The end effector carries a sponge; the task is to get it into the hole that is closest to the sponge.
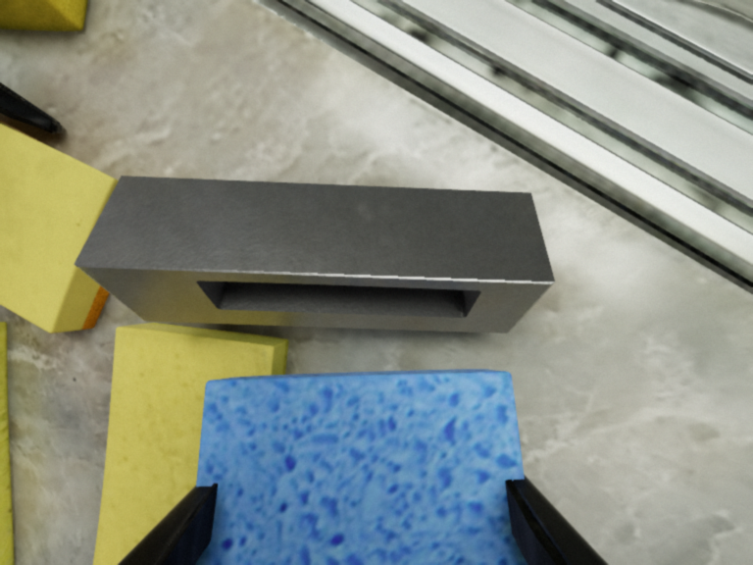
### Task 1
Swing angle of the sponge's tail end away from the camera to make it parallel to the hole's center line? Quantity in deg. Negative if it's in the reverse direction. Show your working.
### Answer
If it were straight, the sponge would be seen about 73° from end-on
It's seen about 89° from end-on
Its tail end leans 89 - 73 = 16° away from the camera, so its leading end points toward the camera
So: -16
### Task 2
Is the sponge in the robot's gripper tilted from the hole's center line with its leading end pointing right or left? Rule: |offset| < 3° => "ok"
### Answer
Left
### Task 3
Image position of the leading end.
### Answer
(360, 371)
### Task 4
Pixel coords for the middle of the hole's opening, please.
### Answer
(341, 300)
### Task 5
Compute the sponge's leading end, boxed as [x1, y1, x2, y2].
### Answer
[205, 366, 510, 375]
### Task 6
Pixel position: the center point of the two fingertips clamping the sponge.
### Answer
(364, 481)
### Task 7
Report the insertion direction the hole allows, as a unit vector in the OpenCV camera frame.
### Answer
[0.02, -0.86, 0.51]
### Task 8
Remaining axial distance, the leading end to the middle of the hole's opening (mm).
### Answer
20.3 mm
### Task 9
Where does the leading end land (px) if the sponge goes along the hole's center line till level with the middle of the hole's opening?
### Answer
(363, 303)
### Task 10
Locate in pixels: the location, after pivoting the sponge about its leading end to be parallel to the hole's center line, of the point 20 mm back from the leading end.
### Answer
(357, 453)
